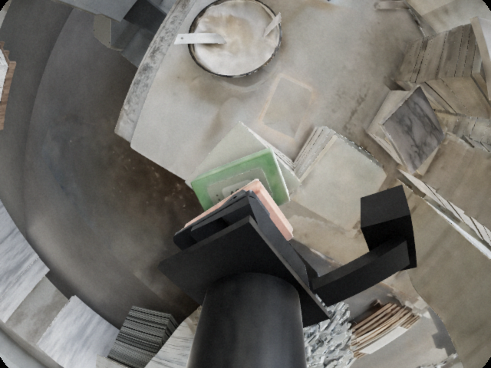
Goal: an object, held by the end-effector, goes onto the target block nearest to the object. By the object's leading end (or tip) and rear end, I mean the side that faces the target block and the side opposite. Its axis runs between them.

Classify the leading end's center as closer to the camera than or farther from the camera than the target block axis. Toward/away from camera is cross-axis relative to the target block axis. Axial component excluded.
farther

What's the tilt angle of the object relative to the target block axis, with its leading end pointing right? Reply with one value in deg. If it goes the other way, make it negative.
-6

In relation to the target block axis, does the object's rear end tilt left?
no

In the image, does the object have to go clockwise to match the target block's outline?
Yes.
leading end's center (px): (236, 223)
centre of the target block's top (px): (239, 192)
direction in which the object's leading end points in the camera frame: [0.00, -0.35, 0.94]
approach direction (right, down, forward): [0.10, -0.34, 0.94]
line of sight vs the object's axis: 31°

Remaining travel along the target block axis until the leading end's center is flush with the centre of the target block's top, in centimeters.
Hard to tell at this size: probably 0.20 to 2.50 cm. A closer look would settle it.
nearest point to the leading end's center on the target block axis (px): (238, 196)
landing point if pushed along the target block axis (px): (237, 219)
